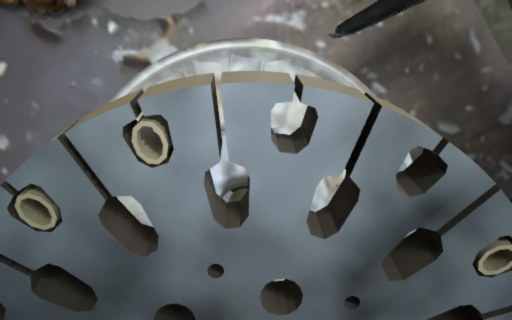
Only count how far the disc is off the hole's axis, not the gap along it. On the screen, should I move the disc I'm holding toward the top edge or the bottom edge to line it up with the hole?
bottom

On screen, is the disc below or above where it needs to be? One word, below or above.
above

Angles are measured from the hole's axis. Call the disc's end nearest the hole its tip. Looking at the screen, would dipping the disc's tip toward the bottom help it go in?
Yes

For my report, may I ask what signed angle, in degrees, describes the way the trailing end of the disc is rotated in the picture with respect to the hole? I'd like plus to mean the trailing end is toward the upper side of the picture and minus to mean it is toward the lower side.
-11°

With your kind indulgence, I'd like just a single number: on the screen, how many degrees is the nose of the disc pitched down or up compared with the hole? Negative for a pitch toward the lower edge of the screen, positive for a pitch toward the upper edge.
+11°
